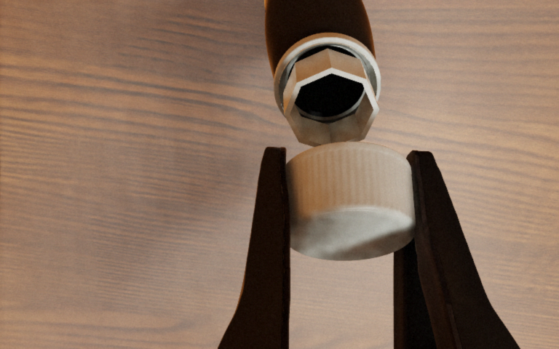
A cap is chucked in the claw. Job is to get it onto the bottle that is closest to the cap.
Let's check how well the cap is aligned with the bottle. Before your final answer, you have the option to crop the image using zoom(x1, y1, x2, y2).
zoom(230, 40, 480, 290)
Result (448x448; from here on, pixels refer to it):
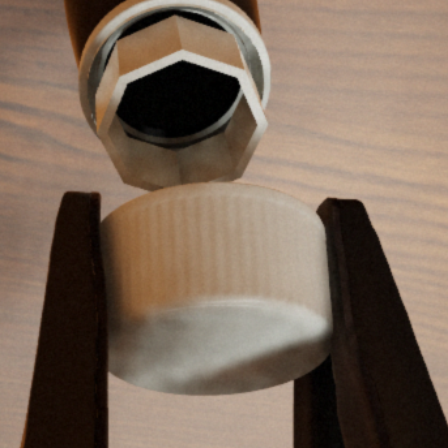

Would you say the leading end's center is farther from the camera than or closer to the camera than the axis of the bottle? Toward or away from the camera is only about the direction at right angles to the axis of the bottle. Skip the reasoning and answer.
Farther

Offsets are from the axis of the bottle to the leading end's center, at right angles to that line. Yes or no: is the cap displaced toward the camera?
No

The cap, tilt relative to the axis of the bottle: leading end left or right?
Right

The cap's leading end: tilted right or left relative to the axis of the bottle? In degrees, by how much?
6° right

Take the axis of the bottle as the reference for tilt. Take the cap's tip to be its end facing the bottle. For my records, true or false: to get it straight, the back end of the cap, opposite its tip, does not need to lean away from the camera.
True

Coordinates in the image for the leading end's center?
(207, 243)

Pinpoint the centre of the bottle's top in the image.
(182, 128)

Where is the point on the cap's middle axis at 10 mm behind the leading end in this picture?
(211, 313)

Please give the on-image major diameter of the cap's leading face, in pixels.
234

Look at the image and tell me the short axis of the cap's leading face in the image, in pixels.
114

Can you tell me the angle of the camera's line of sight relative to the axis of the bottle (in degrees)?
29

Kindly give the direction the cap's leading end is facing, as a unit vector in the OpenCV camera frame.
[0.00, -0.87, 0.50]

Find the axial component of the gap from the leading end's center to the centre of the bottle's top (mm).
22.2

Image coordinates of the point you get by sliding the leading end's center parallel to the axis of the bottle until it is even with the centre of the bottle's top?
(191, 157)

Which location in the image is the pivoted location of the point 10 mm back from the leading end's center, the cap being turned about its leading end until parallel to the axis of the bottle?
(215, 290)
